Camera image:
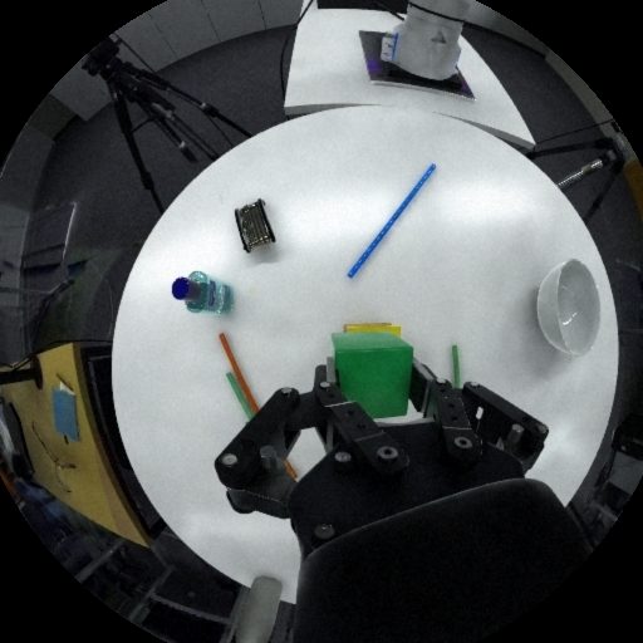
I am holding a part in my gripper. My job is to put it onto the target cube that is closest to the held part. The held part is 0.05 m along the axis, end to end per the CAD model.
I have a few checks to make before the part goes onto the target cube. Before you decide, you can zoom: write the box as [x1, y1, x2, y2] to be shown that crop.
[240, 260, 420, 440]
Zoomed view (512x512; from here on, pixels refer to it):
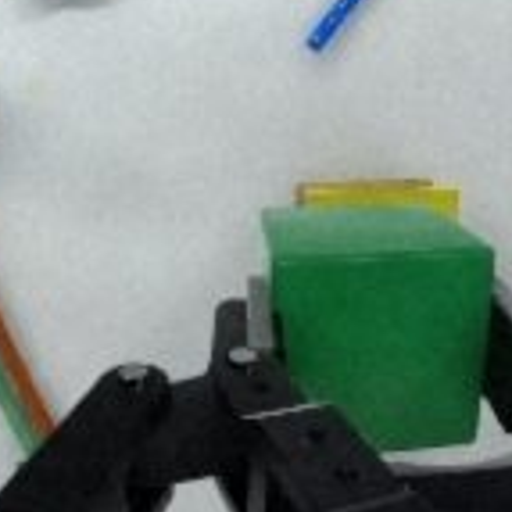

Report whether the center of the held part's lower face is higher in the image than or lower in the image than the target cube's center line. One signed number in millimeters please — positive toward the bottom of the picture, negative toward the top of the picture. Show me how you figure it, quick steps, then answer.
Leading end at x=345, y=288, target cube at x=387, y=266
Gap along the axis ≈ 28.6 mm
Pushed straight on, it lands at x=336, y=275
Its miss has a component of 8.9 px toward the bottom of the picture
Scale that way ≈ 3.05 px/mm
Offset = 8.9 / 3.05 = 2.9 mm
So: 2.9

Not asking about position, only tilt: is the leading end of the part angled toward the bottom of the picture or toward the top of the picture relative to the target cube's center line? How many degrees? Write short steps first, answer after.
Leading end at x=345, y=288
50 mm back along its center line: x=385, y=360
If it were straight, that would be at x=368, y=321
The difference has a component of 41.0 px toward the bottom of the picture
At about 4.51 px/mm, that's 41.0 / 4.51 = 9.1 mm
Its tail end leans asin(9.1 / 50) = 10° that way, so its leading end points toward the top of the picture
So: up, 10 degrees

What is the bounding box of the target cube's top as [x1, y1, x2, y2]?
[309, 187, 459, 343]

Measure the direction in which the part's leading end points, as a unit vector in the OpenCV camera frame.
[-0.02, -0.16, 0.99]
